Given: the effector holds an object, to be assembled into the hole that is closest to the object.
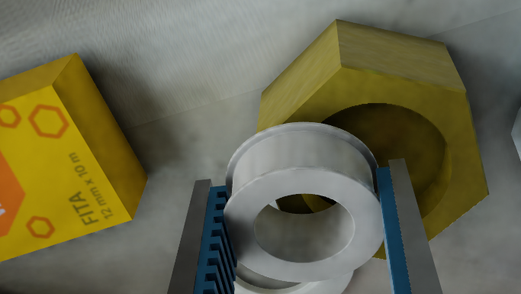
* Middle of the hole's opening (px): [373, 172]
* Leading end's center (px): [302, 181]
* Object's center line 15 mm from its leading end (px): [303, 228]
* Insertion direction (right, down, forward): [0.03, -0.45, 0.89]
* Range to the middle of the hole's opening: 17.0 cm
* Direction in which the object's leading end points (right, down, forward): [0.00, -0.61, 0.79]
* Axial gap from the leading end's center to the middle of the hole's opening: 4 mm
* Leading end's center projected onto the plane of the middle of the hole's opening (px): [302, 172]
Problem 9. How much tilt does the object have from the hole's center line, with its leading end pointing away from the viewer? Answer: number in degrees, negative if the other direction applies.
-11
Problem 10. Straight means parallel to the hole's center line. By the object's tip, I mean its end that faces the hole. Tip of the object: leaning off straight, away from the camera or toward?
Toward
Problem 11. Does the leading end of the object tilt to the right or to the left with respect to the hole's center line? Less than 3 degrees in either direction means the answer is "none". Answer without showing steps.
none
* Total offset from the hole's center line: 17 mm
